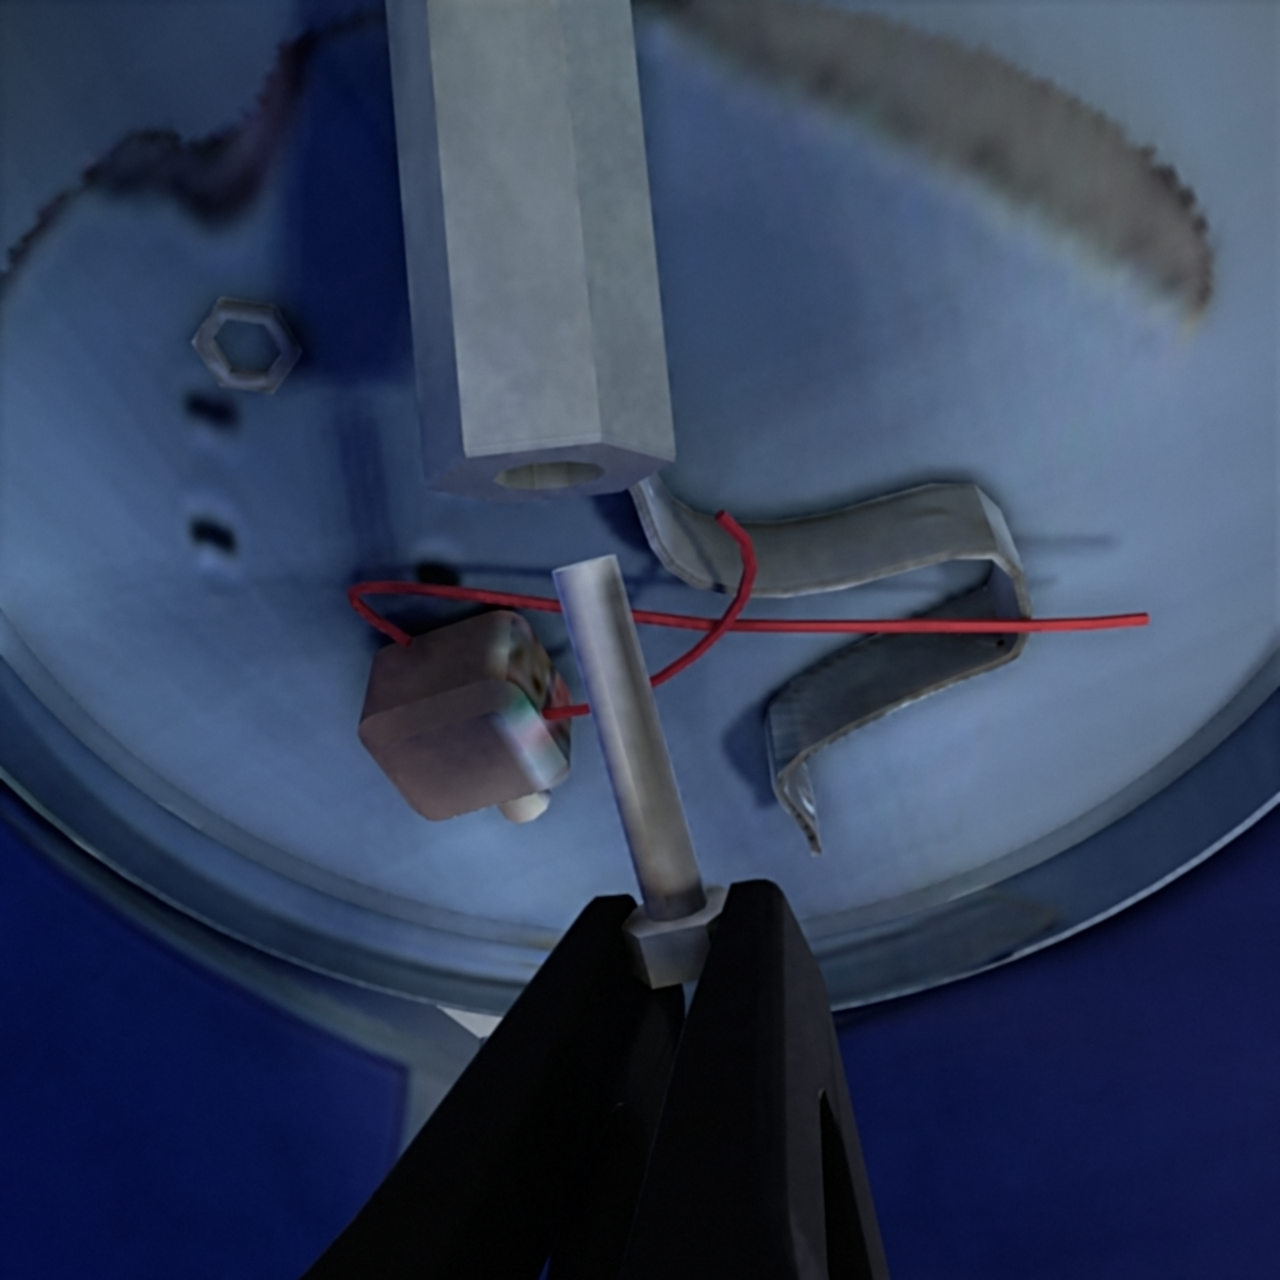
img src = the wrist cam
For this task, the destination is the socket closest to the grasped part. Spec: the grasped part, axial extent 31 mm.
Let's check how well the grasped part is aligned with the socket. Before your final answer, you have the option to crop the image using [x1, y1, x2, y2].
[60, 170, 850, 960]
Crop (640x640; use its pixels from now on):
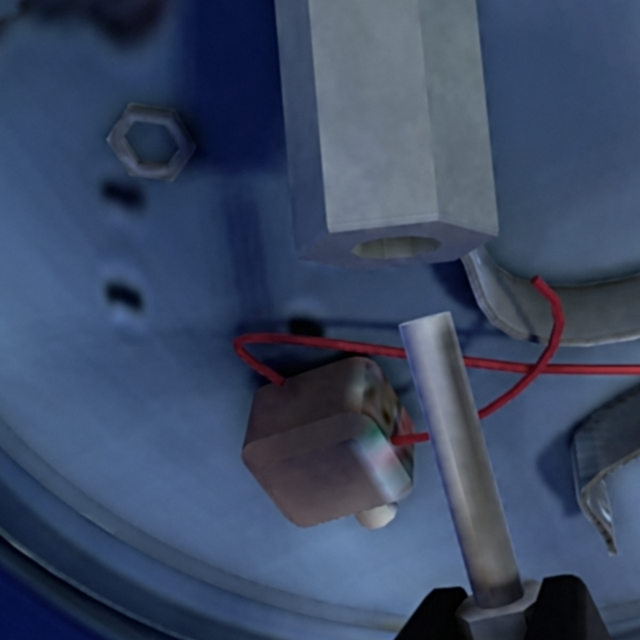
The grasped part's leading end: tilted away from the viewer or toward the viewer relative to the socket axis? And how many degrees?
Toward, 12°
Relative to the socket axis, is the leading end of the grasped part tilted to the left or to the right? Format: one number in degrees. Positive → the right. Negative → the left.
-10
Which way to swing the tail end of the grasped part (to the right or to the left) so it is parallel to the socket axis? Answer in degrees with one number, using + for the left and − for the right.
10
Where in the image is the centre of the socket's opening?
[396, 247]
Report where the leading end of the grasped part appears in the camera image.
[424, 318]
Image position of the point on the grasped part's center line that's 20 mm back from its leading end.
[481, 528]
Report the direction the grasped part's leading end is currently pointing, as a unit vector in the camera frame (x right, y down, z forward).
[-0.26, -0.96, -0.12]
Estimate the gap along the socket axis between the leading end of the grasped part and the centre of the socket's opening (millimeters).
6.7 mm
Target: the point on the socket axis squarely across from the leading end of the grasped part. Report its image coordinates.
[403, 320]
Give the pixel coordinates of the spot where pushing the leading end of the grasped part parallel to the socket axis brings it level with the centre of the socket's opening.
[417, 246]
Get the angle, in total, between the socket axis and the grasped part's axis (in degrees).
16°
